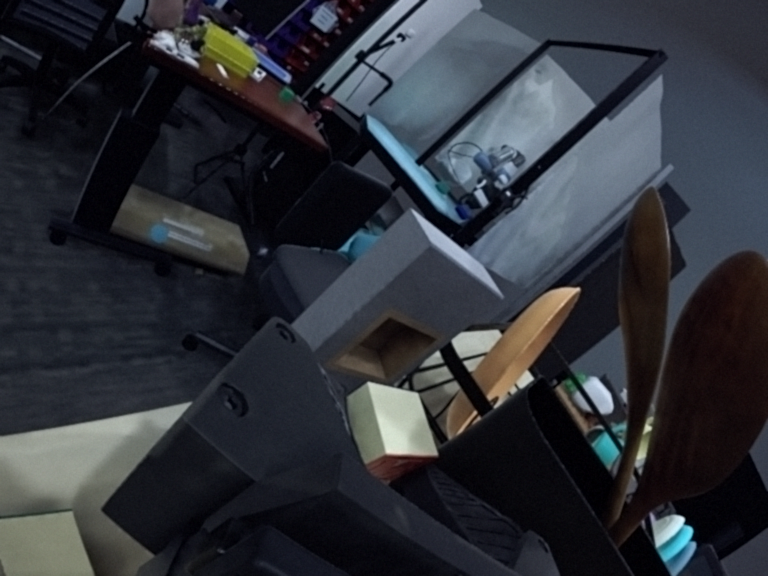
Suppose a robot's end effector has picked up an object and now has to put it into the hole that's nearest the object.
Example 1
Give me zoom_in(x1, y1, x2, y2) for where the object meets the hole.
zoom_in(210, 280, 450, 520)
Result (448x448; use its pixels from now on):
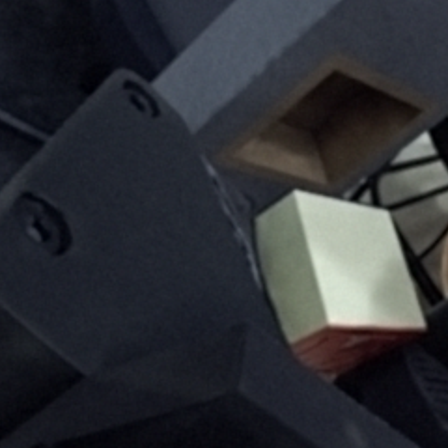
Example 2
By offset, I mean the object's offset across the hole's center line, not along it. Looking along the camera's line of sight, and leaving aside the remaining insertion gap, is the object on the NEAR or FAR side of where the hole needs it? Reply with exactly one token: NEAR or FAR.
FAR
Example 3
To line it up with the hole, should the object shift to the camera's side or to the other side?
the camera's side
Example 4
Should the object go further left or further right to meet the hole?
right
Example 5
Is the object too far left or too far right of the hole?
left
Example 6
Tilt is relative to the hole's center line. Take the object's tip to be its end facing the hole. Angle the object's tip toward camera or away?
away
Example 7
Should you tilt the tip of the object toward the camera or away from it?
away
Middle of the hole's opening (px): [331, 133]
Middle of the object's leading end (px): [298, 228]
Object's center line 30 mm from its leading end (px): [331, 355]
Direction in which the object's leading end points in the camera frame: [-0.24, -0.73, 0.64]
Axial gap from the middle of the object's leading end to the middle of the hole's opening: 17.7 mm
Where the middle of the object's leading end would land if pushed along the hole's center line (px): [277, 164]
